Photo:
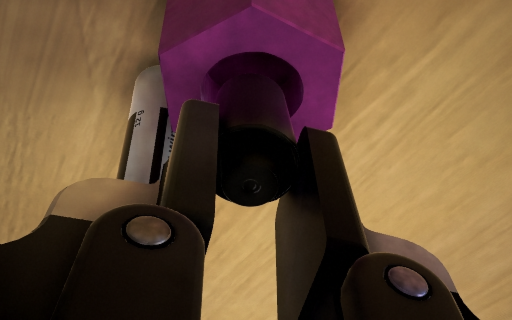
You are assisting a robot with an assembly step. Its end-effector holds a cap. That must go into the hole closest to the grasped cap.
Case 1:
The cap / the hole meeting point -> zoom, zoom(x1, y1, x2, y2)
zoom(90, 10, 360, 280)
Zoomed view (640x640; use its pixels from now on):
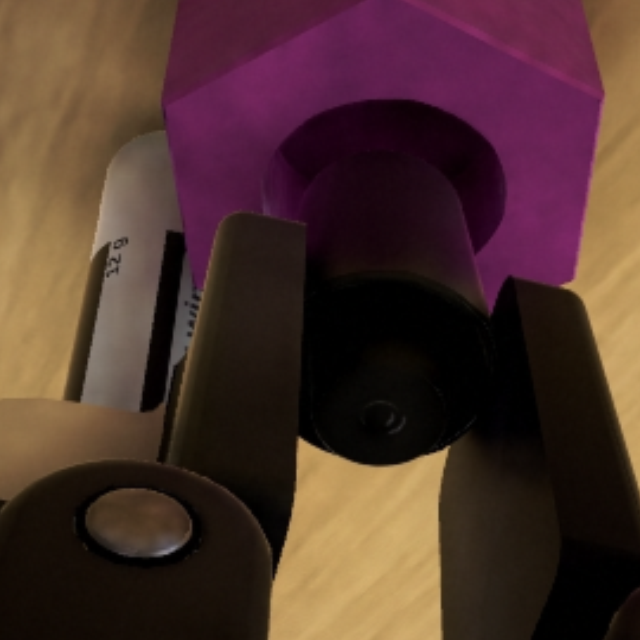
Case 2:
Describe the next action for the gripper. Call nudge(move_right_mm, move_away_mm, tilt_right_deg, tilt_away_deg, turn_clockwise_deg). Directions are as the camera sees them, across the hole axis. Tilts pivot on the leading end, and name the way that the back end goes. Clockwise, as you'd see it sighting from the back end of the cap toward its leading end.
nudge(0.4, 0.2, 1, 11, 0)
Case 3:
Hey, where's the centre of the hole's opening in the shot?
[384, 200]
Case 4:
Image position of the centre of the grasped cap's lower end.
[380, 222]
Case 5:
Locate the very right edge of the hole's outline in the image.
[507, 196]
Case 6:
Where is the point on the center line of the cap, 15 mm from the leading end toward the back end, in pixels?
[380, 317]
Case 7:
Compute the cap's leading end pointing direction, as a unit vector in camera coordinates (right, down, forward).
[-0.01, -0.61, 0.80]
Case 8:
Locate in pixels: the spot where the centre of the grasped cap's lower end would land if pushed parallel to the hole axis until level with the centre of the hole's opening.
[380, 199]
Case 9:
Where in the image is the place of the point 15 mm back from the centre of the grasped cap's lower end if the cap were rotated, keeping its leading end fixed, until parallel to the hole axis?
[384, 342]
